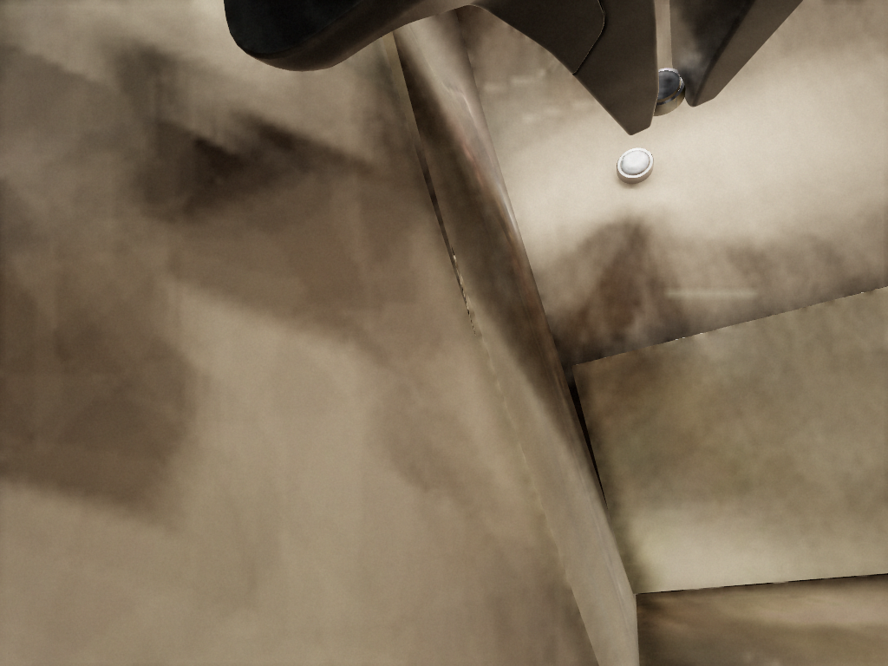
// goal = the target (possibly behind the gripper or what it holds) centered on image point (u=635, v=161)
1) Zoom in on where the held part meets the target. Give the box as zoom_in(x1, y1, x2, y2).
zoom_in(570, 30, 720, 180)
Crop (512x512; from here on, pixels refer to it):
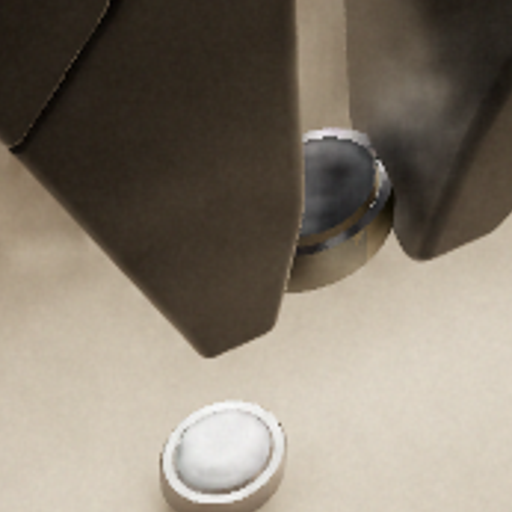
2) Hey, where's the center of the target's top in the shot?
(222, 447)
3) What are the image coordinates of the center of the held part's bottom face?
(309, 231)
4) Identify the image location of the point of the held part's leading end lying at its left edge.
(226, 246)
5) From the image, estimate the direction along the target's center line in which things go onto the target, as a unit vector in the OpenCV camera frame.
[0.40, 0.18, 0.90]
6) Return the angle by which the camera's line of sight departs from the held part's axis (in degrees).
40°
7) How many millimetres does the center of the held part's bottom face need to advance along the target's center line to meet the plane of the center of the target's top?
23.4 mm
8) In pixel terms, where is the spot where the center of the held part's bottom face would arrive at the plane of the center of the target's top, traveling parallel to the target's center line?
(285, 449)
